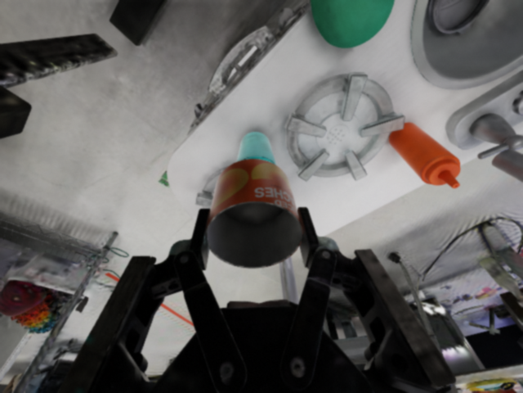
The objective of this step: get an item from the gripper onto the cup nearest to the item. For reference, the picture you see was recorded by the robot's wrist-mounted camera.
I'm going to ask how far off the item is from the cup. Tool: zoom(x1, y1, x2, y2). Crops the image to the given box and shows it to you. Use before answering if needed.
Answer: zoom(210, 120, 370, 280)
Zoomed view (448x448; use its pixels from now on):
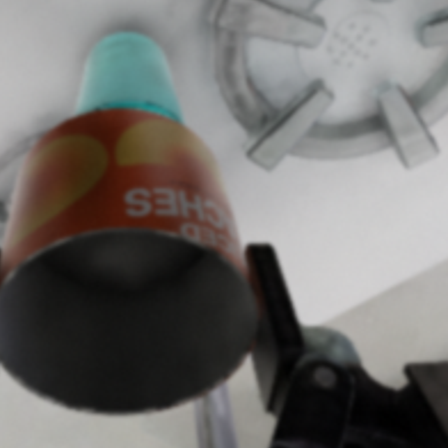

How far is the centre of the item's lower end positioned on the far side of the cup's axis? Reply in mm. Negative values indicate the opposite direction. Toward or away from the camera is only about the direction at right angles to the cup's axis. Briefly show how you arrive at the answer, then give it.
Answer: Leading end at [120, 199], cup at [129, 156]
Gap along the axis ≈ 41.0 mm
Pushed straight on, it lands at [120, 127]
Its miss has a component of 29.1 px toward the camera
Scale that way ≈ 2.25 px/mm
Offset = 29.1 / 2.25 = 12.9 mm
=> -12.9

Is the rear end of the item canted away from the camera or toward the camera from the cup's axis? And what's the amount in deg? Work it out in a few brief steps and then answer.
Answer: Leading end at [120, 199]
50 mm back along its center line: [124, 318]
If it were straight, that would be at [122, 327]
The difference has a component of 8.6 px toward the camera
At about 2.58 px/mm, that's 8.6 / 2.58 = 3.3 mm
Its rear end leans asin(3.3 / 50) = 4° that way, so its leading end points away from the camera
=> toward, 4°

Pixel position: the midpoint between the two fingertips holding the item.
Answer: [120, 255]

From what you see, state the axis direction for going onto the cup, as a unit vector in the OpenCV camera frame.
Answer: [-0.04, -0.65, 0.76]

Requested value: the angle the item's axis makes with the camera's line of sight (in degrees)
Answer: 36°

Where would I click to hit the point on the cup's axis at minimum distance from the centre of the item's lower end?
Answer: [131, 230]
